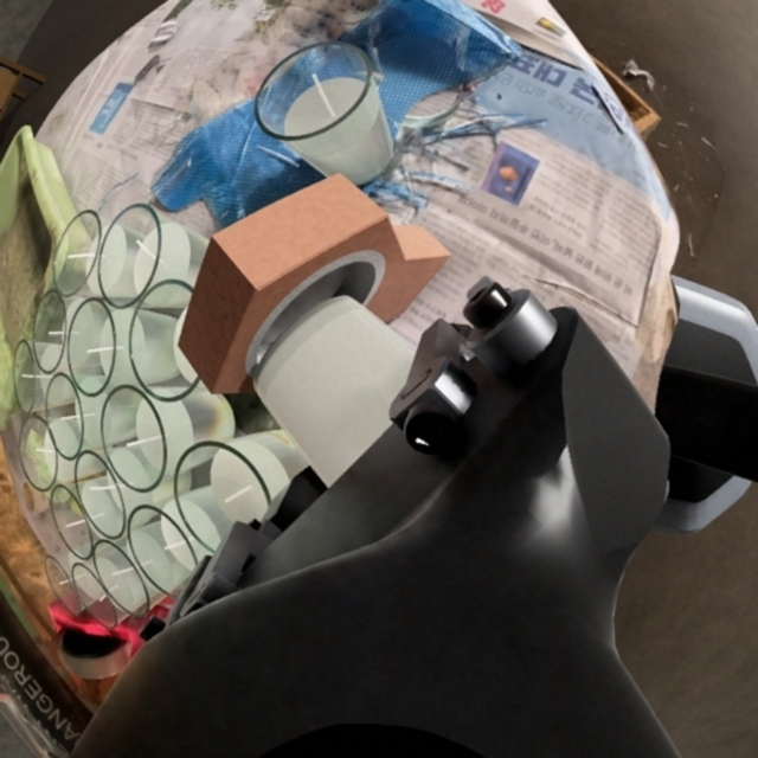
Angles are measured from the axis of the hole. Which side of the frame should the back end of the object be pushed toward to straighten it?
Left
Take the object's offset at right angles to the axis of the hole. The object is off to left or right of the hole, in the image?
Left
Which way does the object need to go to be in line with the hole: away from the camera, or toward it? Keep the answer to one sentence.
It needs to go toward the camera.
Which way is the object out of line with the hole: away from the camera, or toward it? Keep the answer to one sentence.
It is out of line away from the camera.
